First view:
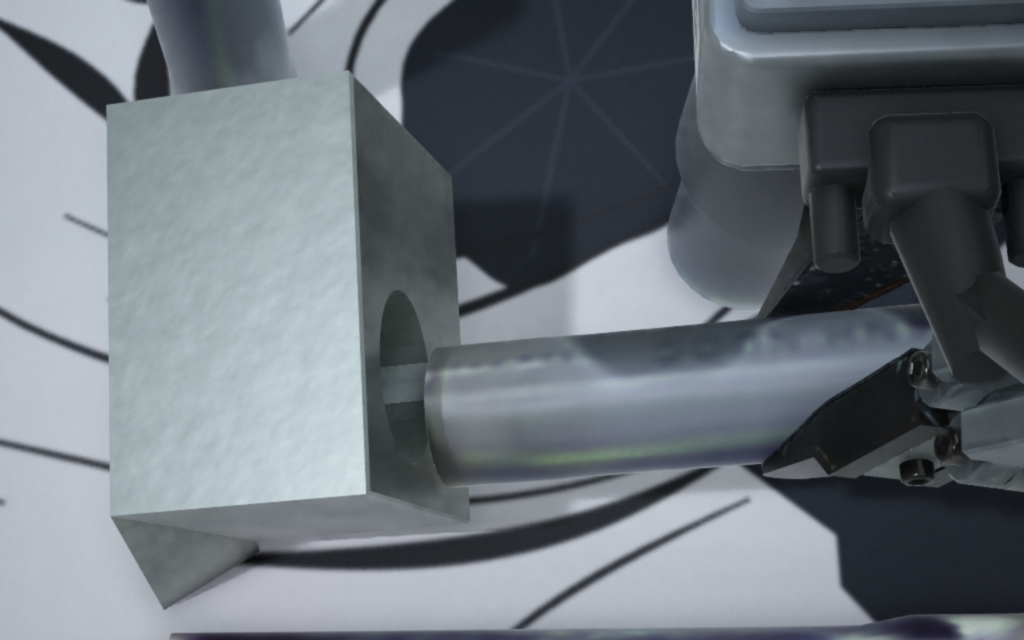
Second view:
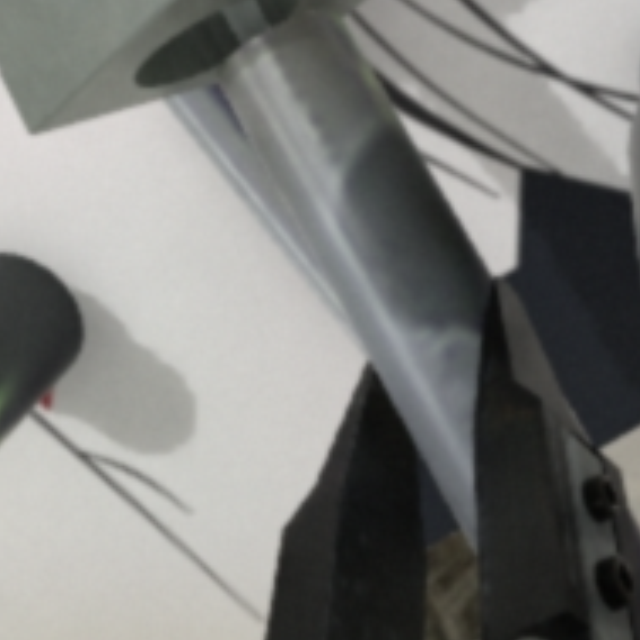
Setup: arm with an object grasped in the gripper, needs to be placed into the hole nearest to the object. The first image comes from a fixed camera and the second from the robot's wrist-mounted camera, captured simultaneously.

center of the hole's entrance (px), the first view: (406, 377)
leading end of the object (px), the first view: (443, 417)
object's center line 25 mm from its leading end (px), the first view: (575, 406)
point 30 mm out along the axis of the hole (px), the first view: (573, 360)
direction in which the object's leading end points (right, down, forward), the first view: [-0.97, 0.09, 0.21]
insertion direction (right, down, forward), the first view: [-0.97, 0.10, 0.21]
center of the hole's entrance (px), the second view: (220, 39)
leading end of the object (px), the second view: (277, 42)
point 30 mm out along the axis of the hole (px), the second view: (305, 192)
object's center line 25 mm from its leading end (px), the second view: (341, 155)
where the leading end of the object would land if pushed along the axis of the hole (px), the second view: (274, 37)
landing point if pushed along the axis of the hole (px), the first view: (436, 417)
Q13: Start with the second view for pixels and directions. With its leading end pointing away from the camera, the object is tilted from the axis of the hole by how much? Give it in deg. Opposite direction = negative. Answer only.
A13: -1
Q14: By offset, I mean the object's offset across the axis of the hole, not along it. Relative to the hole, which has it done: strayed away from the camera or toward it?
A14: away
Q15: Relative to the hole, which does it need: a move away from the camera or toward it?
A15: toward
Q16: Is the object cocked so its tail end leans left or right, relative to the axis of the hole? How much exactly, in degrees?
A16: 0 degrees
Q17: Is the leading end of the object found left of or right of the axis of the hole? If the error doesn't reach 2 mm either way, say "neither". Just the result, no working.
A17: right
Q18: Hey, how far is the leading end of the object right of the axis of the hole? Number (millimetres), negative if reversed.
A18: 8.6
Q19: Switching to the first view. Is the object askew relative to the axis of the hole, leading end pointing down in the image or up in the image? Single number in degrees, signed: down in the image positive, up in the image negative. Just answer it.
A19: -1
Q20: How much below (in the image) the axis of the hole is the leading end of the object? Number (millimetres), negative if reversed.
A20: 7.9
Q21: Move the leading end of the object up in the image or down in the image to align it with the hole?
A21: up
